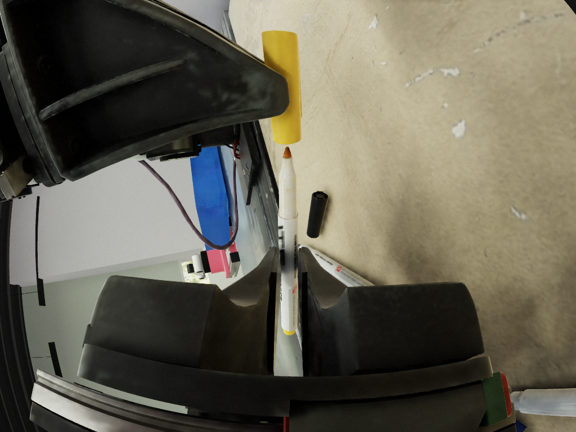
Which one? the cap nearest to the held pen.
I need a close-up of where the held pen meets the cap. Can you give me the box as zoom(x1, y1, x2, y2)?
zoom(230, 100, 340, 210)
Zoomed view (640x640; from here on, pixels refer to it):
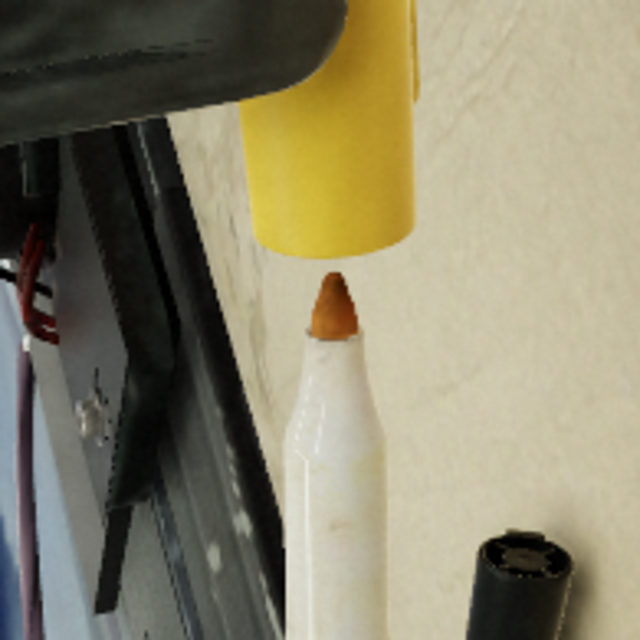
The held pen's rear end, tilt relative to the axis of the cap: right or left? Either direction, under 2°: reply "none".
Left
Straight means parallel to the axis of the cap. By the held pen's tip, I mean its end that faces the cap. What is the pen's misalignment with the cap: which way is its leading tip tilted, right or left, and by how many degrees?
Right, 4 degrees
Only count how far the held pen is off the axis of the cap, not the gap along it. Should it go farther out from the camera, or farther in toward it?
Farther in toward the camera, 8 mm.
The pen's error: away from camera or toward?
Away from the camera.
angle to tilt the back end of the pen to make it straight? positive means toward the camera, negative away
-5°
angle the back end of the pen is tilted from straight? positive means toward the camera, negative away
+5°
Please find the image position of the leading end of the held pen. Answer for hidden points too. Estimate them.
(334, 272)
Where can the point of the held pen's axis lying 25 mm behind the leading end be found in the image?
(337, 571)
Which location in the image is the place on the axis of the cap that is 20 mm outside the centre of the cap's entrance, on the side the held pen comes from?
(355, 481)
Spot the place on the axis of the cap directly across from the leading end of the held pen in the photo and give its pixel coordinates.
(342, 319)
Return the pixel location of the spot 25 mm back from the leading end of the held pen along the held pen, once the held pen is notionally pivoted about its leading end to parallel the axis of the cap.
(356, 556)
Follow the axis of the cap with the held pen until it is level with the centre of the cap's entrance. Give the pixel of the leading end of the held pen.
(327, 184)
